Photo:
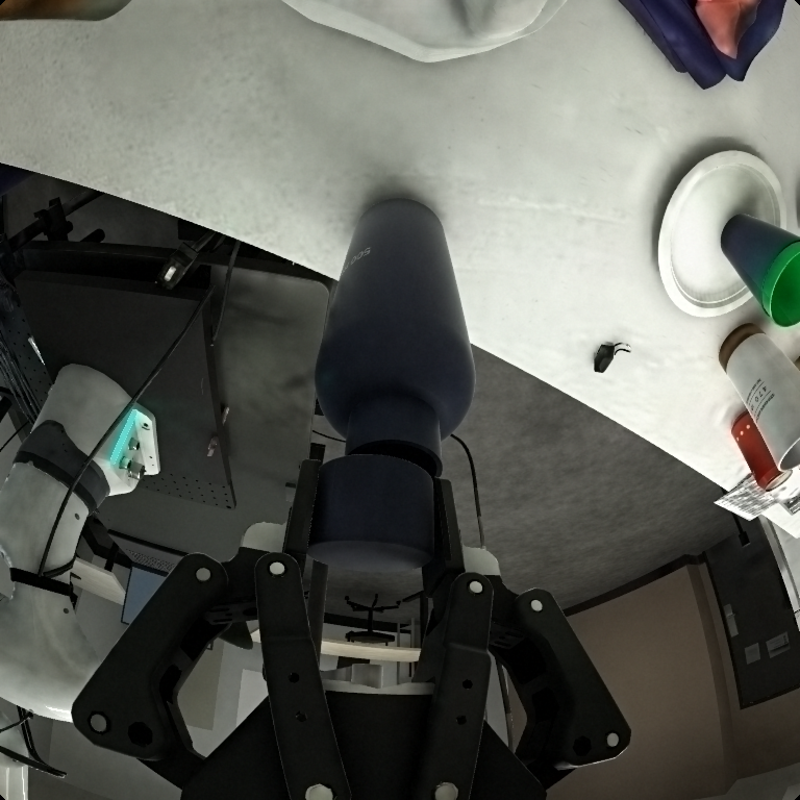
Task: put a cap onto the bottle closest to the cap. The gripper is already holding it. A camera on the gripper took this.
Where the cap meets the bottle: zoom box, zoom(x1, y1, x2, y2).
zoom(250, 370, 500, 620)
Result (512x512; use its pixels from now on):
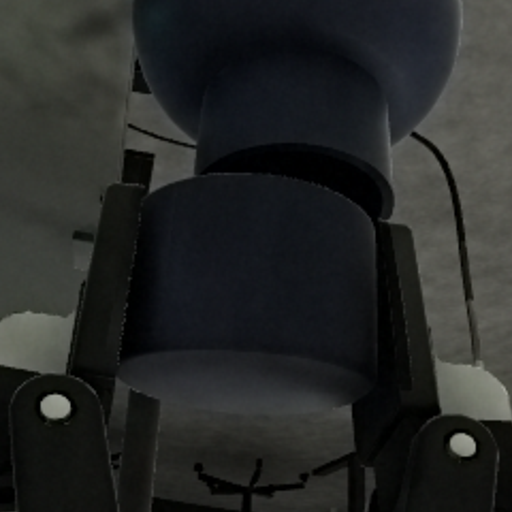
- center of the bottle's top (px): [292, 206]
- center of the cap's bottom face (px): [253, 230]
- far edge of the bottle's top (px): [288, 257]
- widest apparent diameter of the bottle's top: 204 px
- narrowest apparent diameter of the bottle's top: 114 px
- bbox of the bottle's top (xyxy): [189, 143, 393, 256]
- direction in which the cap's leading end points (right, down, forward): [0.02, -0.79, 0.62]
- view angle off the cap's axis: 64°
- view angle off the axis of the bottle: 56°
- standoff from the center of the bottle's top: 5.8 mm
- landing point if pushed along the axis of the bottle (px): [254, 203]

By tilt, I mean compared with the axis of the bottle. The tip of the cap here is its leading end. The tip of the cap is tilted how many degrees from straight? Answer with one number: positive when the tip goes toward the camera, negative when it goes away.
+6°

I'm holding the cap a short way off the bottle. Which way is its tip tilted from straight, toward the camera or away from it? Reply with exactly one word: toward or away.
toward
